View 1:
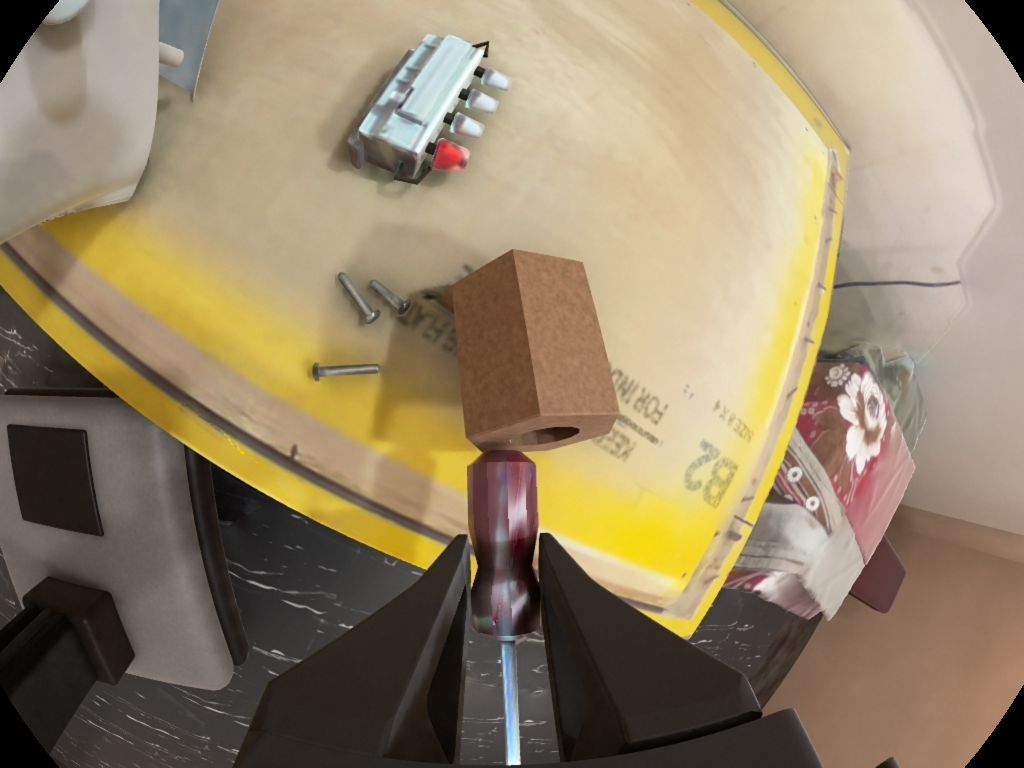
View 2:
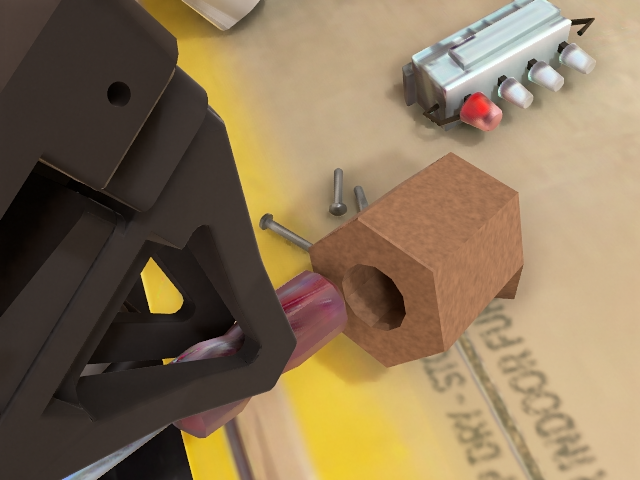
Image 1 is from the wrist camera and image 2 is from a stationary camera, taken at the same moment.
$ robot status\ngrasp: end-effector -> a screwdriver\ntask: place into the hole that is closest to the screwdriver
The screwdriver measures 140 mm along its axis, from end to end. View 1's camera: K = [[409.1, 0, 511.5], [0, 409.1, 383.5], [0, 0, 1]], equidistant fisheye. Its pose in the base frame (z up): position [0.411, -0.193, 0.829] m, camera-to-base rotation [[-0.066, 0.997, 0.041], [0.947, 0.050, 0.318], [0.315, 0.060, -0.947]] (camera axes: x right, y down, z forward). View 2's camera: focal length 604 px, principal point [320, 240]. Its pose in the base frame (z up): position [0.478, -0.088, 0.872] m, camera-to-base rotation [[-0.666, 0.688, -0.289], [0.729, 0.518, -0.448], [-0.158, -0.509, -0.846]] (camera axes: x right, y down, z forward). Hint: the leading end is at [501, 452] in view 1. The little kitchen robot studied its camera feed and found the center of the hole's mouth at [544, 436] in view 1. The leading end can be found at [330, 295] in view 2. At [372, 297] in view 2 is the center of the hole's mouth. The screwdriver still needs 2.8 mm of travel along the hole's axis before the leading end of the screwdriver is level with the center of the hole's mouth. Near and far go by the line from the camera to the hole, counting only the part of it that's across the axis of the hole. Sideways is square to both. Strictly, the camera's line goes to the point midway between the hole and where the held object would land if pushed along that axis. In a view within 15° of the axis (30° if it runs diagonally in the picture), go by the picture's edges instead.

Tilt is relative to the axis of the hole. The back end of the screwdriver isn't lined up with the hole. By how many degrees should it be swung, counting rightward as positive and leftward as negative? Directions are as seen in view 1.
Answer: +6°
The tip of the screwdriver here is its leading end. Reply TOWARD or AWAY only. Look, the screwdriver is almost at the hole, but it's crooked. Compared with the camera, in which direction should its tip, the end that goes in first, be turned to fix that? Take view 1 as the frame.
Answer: AWAY
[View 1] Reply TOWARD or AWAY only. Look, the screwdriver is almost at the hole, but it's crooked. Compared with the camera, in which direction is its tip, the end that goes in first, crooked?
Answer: TOWARD
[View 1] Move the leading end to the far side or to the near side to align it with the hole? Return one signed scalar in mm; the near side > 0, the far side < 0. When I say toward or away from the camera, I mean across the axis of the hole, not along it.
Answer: 1.2
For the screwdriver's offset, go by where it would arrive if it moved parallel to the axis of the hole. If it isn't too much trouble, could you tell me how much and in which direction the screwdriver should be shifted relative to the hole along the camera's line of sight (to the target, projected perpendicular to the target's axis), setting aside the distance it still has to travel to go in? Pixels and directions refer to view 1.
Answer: 1.2 mm toward the camera
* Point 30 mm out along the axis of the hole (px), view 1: [560, 536]
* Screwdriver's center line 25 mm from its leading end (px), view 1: [504, 536]
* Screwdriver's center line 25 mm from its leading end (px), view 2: [266, 341]
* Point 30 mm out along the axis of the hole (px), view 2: [304, 358]
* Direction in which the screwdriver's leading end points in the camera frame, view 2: [0.69, -0.45, 0.56]
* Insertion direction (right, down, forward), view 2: [0.62, -0.44, 0.65]
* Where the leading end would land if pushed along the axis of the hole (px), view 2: [335, 290]
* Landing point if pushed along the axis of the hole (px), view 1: [500, 443]
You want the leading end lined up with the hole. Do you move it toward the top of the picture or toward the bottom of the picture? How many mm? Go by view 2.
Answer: Down, 8.5 mm
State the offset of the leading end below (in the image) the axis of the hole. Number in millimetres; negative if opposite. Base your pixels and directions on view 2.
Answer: -8.5
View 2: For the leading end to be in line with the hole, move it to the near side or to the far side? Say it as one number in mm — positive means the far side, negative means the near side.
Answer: -10.6
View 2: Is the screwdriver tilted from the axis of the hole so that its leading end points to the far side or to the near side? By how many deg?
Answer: Near side, 6°
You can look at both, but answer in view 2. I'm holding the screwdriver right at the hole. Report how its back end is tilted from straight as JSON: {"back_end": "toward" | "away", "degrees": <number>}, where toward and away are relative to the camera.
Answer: {"back_end": "away", "degrees": 6}
